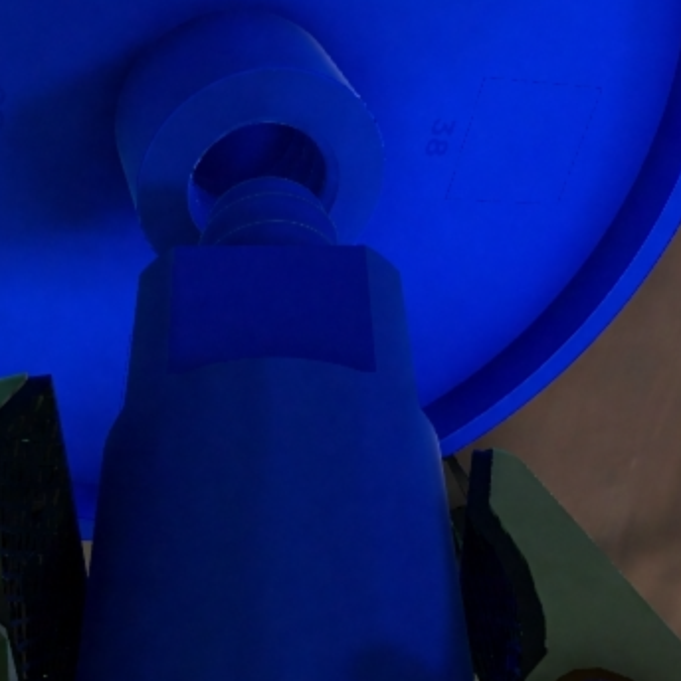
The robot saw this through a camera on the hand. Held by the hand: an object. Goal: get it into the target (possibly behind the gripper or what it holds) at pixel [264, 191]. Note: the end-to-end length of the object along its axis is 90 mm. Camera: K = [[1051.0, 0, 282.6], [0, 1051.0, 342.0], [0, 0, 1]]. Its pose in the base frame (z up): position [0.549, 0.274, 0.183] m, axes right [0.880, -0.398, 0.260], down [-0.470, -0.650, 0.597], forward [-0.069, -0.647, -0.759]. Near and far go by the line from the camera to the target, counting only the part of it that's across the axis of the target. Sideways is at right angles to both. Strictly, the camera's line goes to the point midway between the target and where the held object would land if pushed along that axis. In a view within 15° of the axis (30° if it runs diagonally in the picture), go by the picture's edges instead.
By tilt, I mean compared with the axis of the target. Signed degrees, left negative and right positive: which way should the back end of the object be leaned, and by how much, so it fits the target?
+16°
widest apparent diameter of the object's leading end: 111 px
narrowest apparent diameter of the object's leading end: 84 px
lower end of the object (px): (268, 215)
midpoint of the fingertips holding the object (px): (271, 479)
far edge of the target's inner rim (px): (291, 246)
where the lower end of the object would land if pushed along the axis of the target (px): (252, 181)
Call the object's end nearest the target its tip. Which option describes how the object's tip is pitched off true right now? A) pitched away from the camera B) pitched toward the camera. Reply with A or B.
B
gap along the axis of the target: 11 mm
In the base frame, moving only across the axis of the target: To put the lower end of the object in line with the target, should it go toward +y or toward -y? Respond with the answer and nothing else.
-y
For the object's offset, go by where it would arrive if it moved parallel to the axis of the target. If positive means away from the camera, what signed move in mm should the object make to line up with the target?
+3 mm
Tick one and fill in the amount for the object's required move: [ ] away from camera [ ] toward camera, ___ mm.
Away from camera, 3 mm
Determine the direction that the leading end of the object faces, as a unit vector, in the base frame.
[0.28, 0.05, -0.96]
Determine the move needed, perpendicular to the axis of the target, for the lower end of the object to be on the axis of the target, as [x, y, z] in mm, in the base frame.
[1.0, -2.7, 0.0]
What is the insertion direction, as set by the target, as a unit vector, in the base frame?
[0.00, 0.00, -1.00]
